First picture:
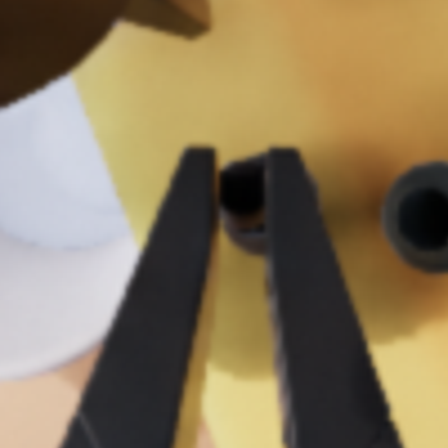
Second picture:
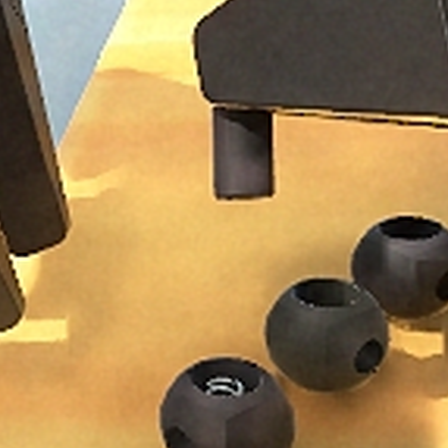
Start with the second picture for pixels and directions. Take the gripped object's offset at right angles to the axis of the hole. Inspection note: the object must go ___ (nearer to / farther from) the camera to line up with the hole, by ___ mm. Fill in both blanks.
Nearer to, 8.1 mm
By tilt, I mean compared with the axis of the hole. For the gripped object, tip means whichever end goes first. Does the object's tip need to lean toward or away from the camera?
It needs to lean away from the camera.
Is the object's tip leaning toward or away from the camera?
It's leaning toward the camera.
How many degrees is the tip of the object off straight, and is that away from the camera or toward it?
25°, toward the camera
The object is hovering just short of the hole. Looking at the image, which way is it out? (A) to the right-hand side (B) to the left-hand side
A
